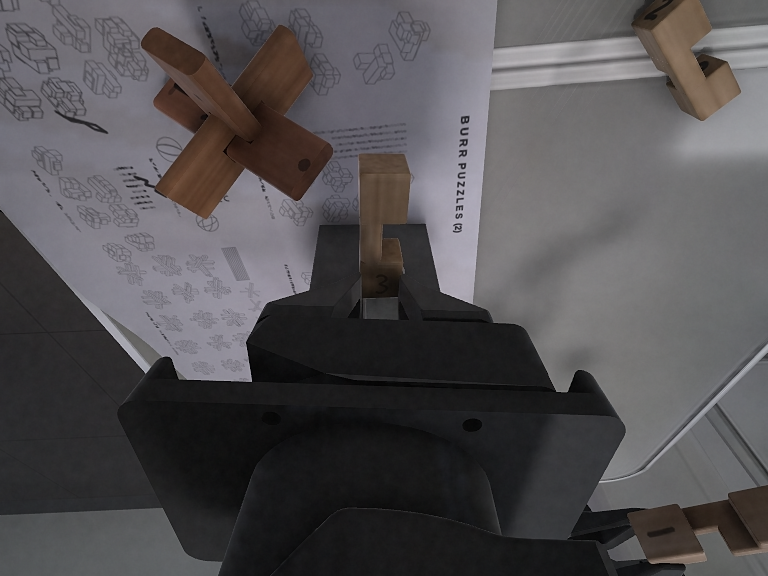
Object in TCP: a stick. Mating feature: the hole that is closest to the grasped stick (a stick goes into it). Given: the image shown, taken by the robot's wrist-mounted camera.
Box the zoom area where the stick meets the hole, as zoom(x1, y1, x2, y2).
zoom(270, 140, 470, 340)
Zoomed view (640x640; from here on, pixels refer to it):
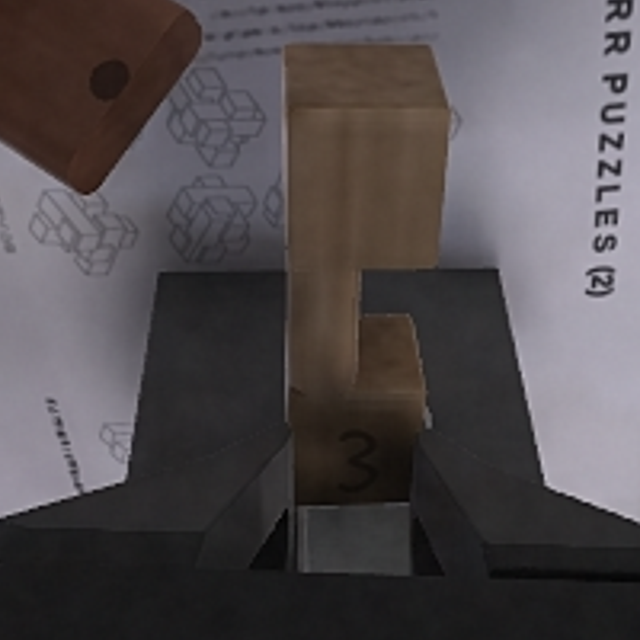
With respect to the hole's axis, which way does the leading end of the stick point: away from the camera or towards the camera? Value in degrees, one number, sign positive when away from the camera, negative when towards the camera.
0
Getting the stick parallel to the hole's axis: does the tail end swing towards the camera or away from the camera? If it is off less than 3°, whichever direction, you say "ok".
ok
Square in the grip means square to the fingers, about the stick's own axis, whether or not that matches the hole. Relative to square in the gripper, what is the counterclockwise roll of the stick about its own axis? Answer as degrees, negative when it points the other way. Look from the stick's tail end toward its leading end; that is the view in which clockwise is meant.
6
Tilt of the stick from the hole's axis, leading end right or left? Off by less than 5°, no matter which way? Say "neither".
neither
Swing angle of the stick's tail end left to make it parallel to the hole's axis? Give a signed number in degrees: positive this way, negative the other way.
1
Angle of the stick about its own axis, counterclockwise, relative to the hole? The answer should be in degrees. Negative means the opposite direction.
2
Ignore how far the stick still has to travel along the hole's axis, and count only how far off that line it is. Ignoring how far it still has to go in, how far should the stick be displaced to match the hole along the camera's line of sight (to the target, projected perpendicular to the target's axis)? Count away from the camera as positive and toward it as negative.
-4.5 mm
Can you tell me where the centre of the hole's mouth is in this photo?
[373, 554]
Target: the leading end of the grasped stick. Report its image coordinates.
[349, 465]
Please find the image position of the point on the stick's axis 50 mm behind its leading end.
[360, 165]
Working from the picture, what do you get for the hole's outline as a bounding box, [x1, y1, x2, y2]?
[305, 505, 447, 607]
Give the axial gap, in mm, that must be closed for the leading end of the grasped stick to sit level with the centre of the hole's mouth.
14.7 mm
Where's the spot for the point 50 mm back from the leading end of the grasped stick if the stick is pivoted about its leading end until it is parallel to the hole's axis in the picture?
[350, 166]
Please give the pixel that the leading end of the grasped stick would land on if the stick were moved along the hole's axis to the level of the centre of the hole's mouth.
[349, 533]
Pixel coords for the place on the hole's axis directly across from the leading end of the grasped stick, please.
[374, 486]
